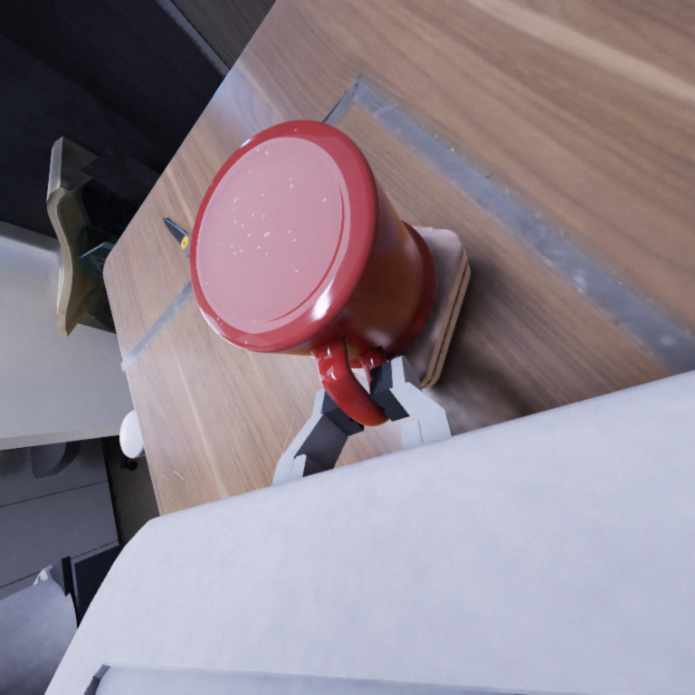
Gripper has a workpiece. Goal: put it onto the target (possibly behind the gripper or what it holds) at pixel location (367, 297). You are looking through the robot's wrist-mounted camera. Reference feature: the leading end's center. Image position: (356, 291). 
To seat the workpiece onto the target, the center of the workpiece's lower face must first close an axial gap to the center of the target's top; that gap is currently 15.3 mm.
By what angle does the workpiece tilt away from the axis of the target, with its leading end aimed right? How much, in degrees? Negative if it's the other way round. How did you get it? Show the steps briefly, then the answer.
Leading end at (356, 291)
50 mm back along its center line: (310, 263)
If it were straight, that would be at (306, 258)
The difference has a component of 4.3 px right
At about 1.89 px/mm, that's 4.3 / 1.89 = 2.3 mm
Its rear end leans asin(2.3 / 50) = 3° that way, so its leading end points left
Answer: -3

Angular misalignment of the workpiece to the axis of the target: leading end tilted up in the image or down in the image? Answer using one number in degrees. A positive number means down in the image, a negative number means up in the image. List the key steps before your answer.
Leading end at (356, 291)
50 mm back along its center line: (310, 263)
If it were straight, that would be at (306, 258)
The difference has a component of 6.1 px down in the image
At about 2.14 px/mm, that's 6.1 / 2.14 = 2.9 mm
Its rear end leans asin(2.9 / 50) = 3° that way, so its leading end points up in the image
Answer: -3

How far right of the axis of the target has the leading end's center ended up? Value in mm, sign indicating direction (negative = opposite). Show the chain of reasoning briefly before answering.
Leading end at (356, 291), target at (367, 297)
Gap along the axis ≈ 15.3 mm
Pushed straight on, it lands at (367, 297)
Its miss has a component of 0.4 px left
Scale that way ≈ 1.42 px/mm
Offset = 0.4 / 1.42 = 0.3 mm
Answer: -0.3

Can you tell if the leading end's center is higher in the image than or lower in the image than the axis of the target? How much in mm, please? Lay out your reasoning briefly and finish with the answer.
Leading end at (356, 291), target at (367, 297)
Gap along the axis ≈ 15.3 mm
Pushed straight on, it lands at (367, 297)
Its miss has a component of 0.1 px down in the image
Scale that way ≈ 1.49 px/mm
Offset = 0.1 / 1.49 = 0.1 mm
Answer: lower, 0.1 mm
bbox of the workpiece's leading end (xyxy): [293, 214, 437, 368]
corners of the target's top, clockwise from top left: (331, 228), (457, 236), (412, 384), (297, 345)
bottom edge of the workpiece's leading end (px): (358, 368)
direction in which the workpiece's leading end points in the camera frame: [0.43, 0.06, 0.90]
